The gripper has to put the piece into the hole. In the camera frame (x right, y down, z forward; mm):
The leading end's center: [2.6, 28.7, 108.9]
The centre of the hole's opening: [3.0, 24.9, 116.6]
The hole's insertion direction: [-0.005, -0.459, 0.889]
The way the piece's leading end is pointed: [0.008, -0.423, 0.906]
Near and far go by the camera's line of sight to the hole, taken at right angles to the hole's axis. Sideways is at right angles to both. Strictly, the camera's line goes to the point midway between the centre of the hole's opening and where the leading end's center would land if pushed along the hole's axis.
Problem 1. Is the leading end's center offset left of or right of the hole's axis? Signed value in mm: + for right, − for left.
-0.4
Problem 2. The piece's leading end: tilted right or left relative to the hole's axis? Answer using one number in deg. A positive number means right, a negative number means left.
0.6
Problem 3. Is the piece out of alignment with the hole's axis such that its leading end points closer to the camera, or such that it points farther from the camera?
farther
